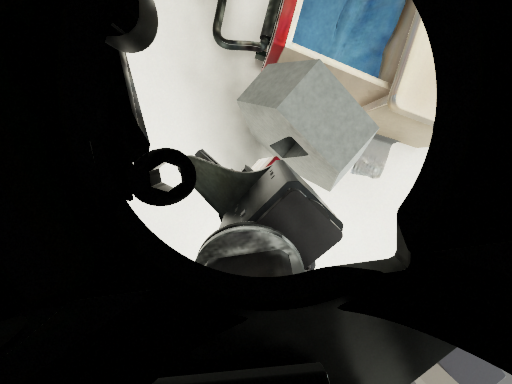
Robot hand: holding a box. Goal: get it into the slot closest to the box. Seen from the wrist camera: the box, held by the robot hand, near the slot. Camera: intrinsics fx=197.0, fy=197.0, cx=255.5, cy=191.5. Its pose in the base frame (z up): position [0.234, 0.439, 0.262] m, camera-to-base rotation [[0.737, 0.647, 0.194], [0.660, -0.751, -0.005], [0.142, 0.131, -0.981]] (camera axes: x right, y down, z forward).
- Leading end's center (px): [272, 163]
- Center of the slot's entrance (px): [285, 149]
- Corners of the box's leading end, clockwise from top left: [259, 158], [276, 154], [291, 169], [270, 168]
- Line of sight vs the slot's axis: 76 degrees
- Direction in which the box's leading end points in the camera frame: [0.67, -0.75, 0.01]
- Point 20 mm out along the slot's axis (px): [272, 164]
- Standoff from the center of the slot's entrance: 19.3 mm
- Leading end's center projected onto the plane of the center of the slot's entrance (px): [285, 148]

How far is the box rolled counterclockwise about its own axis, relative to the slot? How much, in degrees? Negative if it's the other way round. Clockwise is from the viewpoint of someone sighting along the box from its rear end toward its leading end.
-1

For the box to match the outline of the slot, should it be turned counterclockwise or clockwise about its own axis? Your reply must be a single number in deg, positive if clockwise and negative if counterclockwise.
-1

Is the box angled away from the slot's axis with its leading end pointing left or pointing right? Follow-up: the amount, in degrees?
0 degrees

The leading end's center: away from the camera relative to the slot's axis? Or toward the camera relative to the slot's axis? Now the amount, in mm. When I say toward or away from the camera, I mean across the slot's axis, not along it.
Can't tell exactly from this view: somewhere between 8.0 mm toward and 8.0 mm away. A closer look or another angle would help.

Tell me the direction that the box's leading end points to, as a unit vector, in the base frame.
[0.01, 1.00, -0.01]

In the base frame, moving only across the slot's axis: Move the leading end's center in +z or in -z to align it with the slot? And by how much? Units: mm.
Can't tell exactly from this view: probably between 14.0 mm -z and 0.0 mm. I'd look again from closer, or from another side.

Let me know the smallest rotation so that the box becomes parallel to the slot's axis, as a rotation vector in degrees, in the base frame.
[1, 0, 1]
